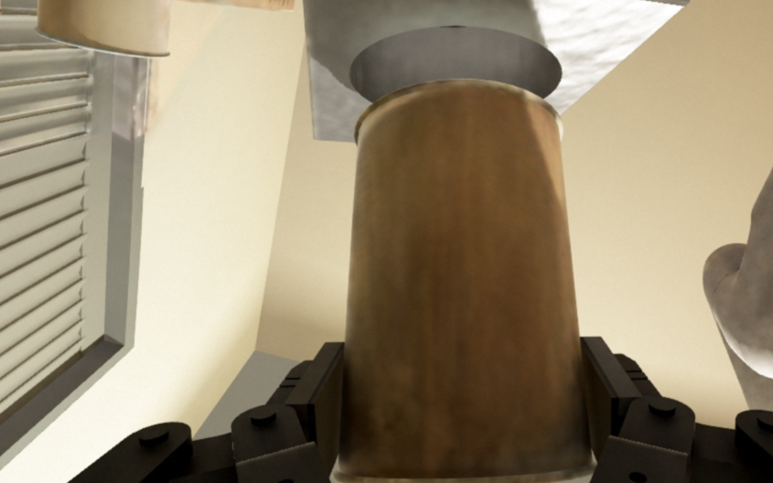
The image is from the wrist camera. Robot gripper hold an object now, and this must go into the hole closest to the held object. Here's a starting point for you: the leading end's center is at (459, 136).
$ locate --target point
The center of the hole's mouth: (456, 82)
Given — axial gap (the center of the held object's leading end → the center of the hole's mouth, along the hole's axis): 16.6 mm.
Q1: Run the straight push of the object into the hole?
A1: Not yet. Tilt the object's rear end 9 deg away from the camera, pivoting on its leading end. Shift the object 0.7 mm left and 5.2 mm toward the camera. Then guide it straight in.
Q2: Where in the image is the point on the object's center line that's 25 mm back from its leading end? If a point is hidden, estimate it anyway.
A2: (461, 208)
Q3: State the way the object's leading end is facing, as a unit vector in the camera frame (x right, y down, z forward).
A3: [-0.03, -0.93, 0.36]
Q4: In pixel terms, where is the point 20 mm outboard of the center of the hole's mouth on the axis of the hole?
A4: (456, 141)
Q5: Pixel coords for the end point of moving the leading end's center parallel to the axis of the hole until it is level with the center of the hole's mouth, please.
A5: (458, 88)
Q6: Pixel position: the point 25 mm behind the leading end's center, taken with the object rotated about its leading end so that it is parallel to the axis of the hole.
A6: (459, 211)
